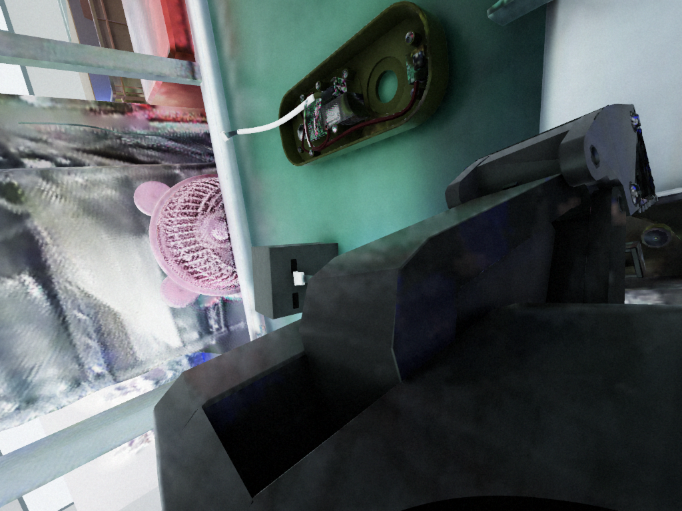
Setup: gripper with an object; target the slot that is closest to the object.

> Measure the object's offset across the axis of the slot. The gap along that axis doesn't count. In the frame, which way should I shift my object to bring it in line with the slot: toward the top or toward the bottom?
top
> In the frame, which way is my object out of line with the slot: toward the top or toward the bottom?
bottom
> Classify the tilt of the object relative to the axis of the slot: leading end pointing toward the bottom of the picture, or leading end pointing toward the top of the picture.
Down
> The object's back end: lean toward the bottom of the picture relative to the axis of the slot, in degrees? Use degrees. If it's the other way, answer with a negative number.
-10
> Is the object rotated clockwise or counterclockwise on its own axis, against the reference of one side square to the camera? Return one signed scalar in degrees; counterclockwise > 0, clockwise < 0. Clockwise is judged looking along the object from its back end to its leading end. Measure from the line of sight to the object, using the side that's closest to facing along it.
2
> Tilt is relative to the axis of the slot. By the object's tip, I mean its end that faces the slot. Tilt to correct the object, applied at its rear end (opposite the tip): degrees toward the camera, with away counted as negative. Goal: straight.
-3°
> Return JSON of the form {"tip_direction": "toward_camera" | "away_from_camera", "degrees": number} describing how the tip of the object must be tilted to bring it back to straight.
{"tip_direction": "toward_camera", "degrees": 3}
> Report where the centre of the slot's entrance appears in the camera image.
[294, 267]
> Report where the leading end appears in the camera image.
[295, 278]
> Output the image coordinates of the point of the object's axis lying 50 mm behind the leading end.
[325, 274]
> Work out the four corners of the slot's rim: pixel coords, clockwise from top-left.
[290, 259], [296, 258], [297, 274], [291, 275]
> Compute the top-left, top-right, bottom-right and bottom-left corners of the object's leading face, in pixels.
[292, 271], [296, 271], [298, 285], [294, 285]
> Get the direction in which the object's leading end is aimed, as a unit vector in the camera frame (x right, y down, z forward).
[-0.62, 0.13, 0.78]
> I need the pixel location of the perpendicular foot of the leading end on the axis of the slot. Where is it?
[298, 267]
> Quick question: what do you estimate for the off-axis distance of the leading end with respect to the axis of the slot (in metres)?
0.0106 m
